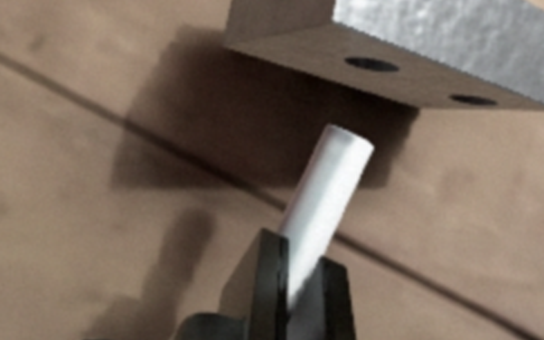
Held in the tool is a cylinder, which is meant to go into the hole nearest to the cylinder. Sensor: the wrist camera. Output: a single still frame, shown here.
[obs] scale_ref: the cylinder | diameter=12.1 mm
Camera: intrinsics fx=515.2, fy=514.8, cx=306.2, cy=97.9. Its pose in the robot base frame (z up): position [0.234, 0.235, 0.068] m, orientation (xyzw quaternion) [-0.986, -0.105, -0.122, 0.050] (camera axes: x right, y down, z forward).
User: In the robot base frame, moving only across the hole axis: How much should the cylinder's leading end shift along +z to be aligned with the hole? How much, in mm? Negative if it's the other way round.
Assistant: -3.7
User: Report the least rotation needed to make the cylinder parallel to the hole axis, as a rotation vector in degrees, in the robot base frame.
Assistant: [-4, 0, 14]
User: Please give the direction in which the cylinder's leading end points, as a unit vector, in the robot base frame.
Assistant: [0.24, 0.97, 0.07]
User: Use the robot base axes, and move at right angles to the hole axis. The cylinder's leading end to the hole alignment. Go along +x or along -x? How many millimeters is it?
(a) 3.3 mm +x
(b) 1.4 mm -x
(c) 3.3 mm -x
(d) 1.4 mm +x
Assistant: a
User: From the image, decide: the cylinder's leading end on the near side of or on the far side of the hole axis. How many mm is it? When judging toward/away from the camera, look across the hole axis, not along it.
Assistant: Can't tell exactly from this view: somewhere between 14.0 mm to the near side and 2.0 mm to the near side. I'd look again from closer, or from another side.
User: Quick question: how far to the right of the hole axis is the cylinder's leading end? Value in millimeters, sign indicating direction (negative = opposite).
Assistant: -1.9
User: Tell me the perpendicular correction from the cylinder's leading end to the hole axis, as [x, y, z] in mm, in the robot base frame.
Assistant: [3.3, 0.0, -3.7]
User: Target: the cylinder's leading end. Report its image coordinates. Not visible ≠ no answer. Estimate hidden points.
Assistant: (350, 135)
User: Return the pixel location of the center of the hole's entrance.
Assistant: (371, 64)
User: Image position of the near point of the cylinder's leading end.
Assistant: (350, 132)
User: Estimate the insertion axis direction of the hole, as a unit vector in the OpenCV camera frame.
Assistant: [0.19, -0.97, 0.12]
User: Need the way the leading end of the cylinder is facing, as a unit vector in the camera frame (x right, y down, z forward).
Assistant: [0.44, -0.89, 0.11]
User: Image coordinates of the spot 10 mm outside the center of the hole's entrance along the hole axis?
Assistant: (364, 103)
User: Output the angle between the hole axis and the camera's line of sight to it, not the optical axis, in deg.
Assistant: 77.9°
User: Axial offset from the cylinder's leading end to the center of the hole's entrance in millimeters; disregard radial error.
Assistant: 18.5 mm
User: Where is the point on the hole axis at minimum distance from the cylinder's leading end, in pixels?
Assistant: (358, 137)
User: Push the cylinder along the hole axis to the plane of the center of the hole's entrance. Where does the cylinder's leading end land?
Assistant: (364, 59)
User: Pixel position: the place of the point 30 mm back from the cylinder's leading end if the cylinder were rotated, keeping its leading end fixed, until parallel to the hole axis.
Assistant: (326, 263)
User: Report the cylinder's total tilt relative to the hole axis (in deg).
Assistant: 14.7°
